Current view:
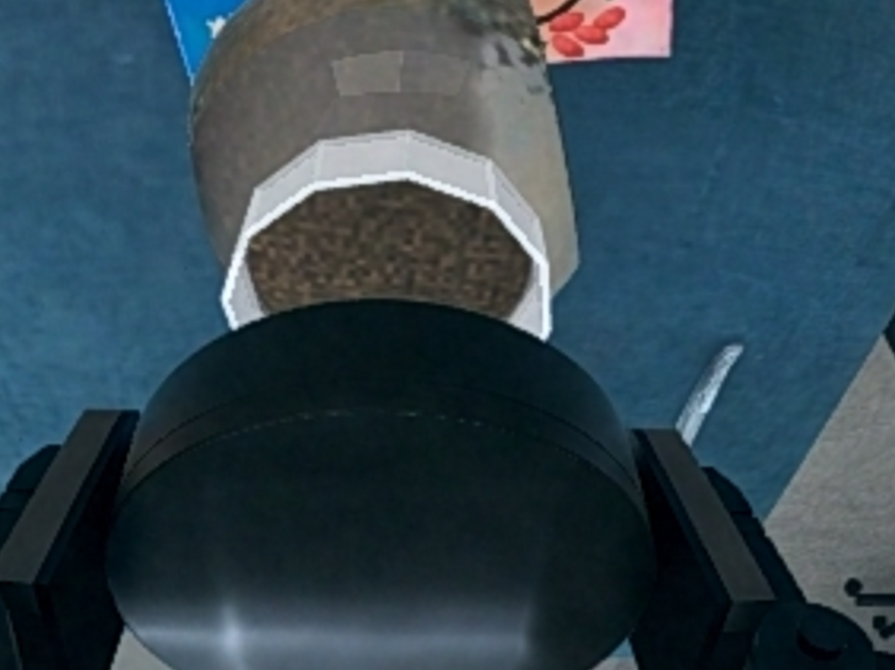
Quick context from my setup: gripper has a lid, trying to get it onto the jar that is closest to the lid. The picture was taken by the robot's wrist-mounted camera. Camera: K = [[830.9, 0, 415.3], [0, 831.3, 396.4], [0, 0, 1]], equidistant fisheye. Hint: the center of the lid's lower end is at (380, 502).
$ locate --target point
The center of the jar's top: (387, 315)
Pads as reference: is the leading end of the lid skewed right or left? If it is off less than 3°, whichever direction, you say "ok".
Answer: ok
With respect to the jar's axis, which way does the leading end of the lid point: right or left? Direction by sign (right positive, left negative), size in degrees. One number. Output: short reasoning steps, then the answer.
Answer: Leading end at (380, 502)
10 mm back along its center line: (380, 565)
If it were straight, that would be at (379, 568)
The difference has a component of 0.8 px right
At about 8.22 px/mm, that's 0.8 / 8.22 = 0.1 mm
Its tail end leans asin(0.1 / 10) = 1° that way, so its leading end points left
=> -1
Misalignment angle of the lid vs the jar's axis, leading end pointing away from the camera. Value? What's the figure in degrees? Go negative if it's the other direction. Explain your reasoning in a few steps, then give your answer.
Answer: Leading end at (380, 502)
10 mm back along its center line: (380, 565)
If it were straight, that would be at (379, 568)
The difference has a component of 2.9 px toward the camera
At about 4.33 px/mm, that's 2.9 / 4.33 = 0.7 mm
Its tail end leans asin(0.7 / 10) = 4° that way, so its leading end points away from the camera
=> 4
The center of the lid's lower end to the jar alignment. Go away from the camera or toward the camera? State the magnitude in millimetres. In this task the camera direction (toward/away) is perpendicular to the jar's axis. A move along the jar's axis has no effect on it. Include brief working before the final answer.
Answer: Leading end at (380, 502), jar at (387, 315)
Gap along the axis ≈ 46.1 mm
Pushed straight on, it lands at (387, 279)
Its miss has a component of 35.6 px toward the camera
Scale that way ≈ 4.5 px/mm
Offset = 35.6 / 4.5 = 7.9 mm
=> Away, 7.9 mm
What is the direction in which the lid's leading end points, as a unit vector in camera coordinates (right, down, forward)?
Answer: [-0.02, -0.67, 0.74]
